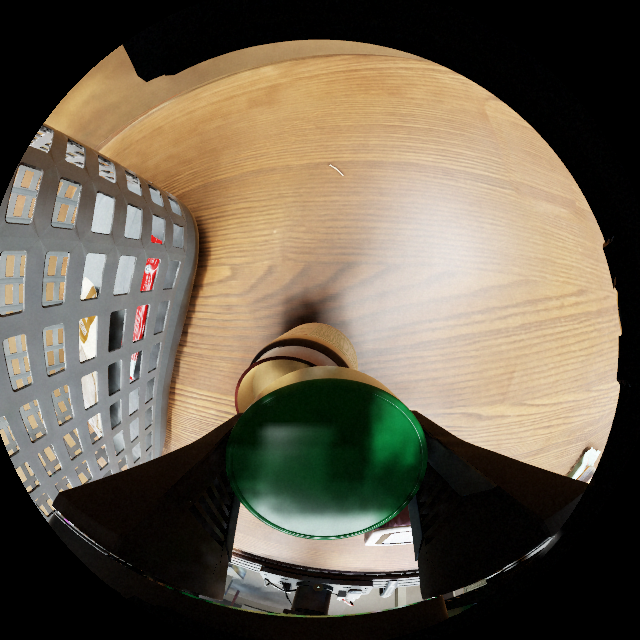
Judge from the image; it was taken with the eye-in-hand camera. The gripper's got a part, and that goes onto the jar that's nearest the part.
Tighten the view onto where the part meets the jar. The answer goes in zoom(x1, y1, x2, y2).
zoom(160, 260, 490, 590)
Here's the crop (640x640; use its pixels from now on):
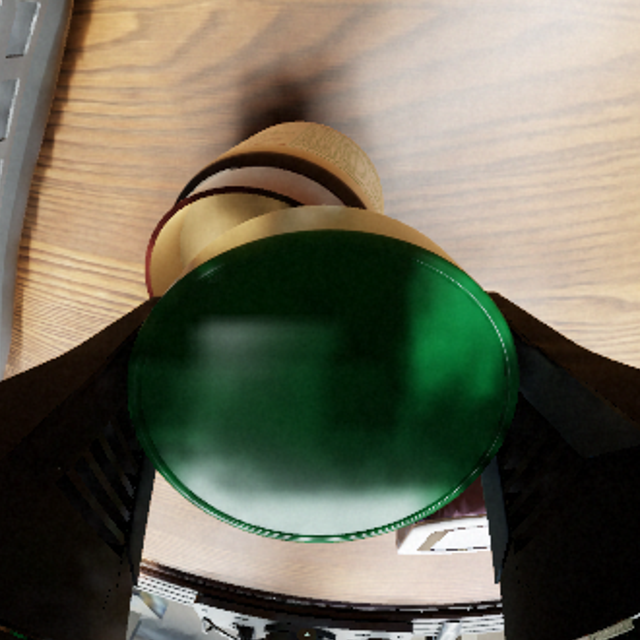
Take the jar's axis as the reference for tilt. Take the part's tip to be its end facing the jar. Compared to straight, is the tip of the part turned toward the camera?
No
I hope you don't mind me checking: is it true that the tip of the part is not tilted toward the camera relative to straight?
Yes
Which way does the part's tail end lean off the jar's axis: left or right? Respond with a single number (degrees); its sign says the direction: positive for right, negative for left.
5
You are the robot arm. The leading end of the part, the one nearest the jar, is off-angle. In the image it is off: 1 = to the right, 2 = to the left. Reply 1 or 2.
2
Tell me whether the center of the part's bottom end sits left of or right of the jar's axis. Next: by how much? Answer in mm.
20.6 mm right
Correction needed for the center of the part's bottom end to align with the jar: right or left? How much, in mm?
20.6 mm left
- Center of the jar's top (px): [249, 297]
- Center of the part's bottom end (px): [321, 366]
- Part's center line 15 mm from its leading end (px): [324, 406]
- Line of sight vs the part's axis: 29°
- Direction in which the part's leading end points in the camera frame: [-0.01, 0.04, 1.00]
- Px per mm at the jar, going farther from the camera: 3.2
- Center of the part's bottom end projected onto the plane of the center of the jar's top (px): [334, 308]
